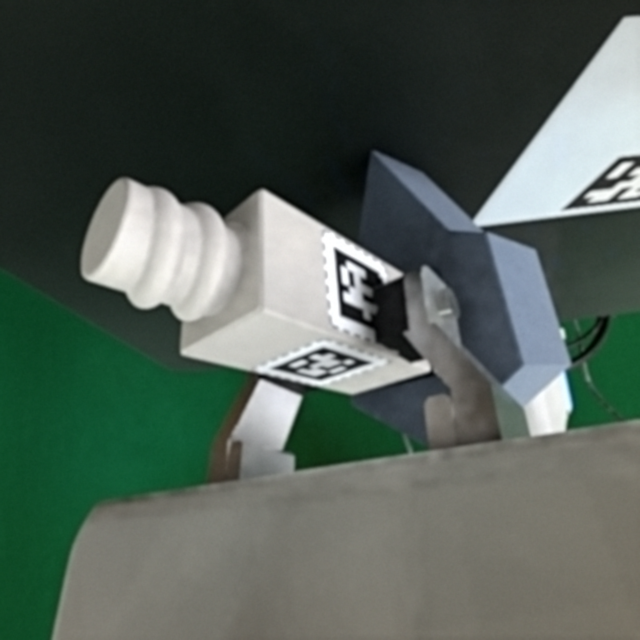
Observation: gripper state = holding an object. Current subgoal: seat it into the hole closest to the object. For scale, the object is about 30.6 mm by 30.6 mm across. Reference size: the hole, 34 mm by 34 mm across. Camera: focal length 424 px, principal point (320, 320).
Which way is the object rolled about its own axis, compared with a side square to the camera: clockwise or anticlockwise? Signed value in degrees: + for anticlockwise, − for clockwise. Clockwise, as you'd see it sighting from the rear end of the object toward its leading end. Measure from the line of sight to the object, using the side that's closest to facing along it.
36

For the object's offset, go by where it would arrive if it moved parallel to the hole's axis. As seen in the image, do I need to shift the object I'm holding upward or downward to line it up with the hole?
upward

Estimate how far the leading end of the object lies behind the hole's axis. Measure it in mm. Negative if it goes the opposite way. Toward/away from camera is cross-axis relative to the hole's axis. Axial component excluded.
1

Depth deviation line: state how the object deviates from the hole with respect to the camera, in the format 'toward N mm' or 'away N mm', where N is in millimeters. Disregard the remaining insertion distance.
away 1 mm

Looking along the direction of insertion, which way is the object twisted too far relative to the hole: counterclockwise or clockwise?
counterclockwise

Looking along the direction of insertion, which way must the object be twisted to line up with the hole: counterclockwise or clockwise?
clockwise

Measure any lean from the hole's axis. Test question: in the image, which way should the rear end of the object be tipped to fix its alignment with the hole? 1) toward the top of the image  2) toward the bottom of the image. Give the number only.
2

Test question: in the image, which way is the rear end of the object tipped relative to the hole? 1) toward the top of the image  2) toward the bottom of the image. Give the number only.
1

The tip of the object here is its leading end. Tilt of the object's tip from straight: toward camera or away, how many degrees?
Away, 5°

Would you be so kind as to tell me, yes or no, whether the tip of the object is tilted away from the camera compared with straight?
Yes
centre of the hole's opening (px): (409, 330)
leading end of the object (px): (383, 338)
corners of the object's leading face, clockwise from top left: (343, 312), (415, 280), (432, 370), (351, 394)
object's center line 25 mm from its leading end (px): (331, 318)
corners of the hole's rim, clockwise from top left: (365, 300), (439, 264), (464, 368), (382, 389)
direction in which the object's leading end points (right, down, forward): [0.69, 0.26, 0.67]
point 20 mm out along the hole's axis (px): (367, 327)
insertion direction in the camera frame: [0.77, 0.06, 0.63]
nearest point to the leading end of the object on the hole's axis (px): (385, 328)
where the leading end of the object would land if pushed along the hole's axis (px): (406, 339)
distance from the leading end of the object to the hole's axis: 3 mm
